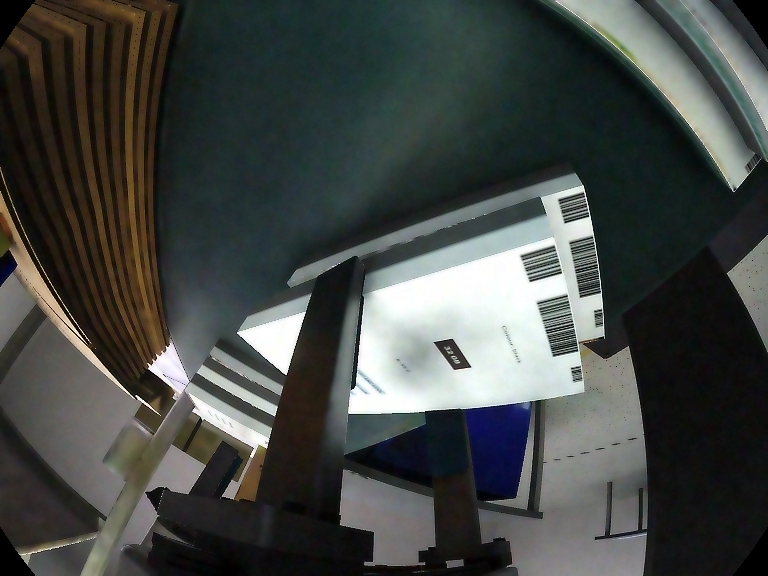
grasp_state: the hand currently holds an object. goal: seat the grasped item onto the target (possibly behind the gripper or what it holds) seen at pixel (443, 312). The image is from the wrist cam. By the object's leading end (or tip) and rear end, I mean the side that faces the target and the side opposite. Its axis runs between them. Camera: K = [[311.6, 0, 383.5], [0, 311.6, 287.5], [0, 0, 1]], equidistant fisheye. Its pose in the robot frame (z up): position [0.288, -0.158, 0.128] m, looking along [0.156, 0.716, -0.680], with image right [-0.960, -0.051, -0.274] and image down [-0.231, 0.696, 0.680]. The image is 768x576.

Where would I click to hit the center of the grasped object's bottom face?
(407, 327)
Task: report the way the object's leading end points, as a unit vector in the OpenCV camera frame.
[0.25, -0.68, 0.69]
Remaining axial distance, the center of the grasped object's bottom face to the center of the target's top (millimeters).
9.4 mm
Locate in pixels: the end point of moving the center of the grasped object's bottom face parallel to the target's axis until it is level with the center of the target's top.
(412, 313)
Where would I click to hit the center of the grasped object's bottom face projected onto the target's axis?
(440, 327)
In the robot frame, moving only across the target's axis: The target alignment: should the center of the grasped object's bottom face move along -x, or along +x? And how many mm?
15.0 mm -x
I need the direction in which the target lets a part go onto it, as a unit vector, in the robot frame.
[0.00, 0.00, -1.00]
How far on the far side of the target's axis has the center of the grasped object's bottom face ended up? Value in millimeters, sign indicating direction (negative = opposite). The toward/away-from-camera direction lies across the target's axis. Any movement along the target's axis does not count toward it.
6.2
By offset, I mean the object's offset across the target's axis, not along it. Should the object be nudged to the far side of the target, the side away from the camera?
No
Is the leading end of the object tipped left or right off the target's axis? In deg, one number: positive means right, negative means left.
-2
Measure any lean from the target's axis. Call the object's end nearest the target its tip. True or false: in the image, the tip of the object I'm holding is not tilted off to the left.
False
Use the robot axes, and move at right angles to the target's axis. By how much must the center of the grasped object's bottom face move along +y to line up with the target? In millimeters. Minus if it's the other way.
-6.2
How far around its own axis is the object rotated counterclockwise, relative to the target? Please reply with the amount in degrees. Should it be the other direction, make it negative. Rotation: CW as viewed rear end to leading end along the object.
1
